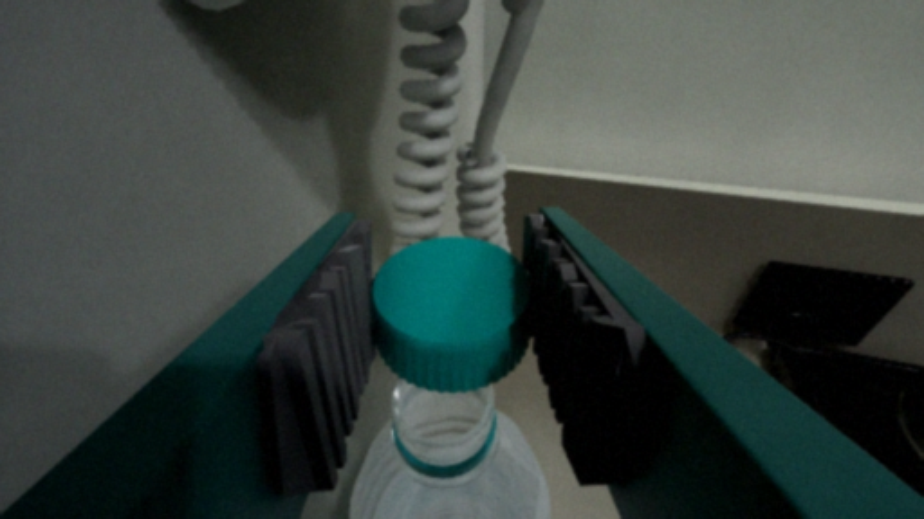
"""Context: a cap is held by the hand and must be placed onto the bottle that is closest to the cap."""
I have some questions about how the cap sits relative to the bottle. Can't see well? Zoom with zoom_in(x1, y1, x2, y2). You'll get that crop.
zoom_in(300, 209, 610, 519)
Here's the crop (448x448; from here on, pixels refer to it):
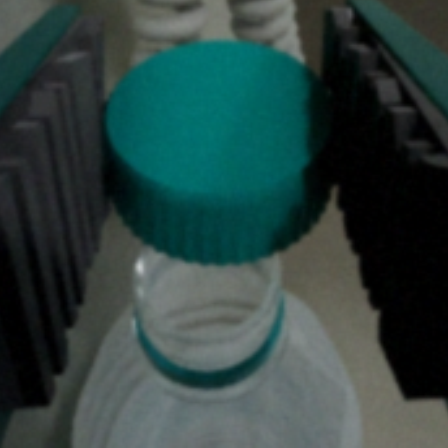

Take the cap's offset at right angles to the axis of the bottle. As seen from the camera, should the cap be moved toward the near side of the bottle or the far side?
far

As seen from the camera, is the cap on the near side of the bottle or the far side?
near

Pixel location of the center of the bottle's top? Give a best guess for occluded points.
(206, 268)

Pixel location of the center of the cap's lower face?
(221, 166)

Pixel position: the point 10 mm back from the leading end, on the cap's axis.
(220, 115)

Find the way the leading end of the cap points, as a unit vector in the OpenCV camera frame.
[0.00, 0.78, 0.62]

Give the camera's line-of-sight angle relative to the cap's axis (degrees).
41.9 degrees

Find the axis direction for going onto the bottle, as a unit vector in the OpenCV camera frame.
[0.01, 0.79, 0.61]

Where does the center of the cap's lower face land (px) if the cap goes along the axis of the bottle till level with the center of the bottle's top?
(226, 293)
